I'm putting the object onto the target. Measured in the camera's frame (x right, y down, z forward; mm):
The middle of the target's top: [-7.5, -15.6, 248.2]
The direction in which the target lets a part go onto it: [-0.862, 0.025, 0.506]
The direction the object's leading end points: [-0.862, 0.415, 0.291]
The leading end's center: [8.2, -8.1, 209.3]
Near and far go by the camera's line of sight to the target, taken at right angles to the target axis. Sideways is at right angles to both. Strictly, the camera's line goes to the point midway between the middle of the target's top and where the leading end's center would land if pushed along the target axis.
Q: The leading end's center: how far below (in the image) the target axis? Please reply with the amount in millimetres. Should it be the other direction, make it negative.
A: 6.3
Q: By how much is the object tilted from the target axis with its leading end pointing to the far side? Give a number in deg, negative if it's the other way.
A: -13
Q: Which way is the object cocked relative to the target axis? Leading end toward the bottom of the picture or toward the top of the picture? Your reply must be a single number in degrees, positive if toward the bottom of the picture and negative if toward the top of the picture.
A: 22
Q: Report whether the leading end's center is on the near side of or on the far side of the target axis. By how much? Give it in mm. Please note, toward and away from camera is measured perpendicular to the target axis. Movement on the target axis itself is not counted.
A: 26.2 mm to the near side
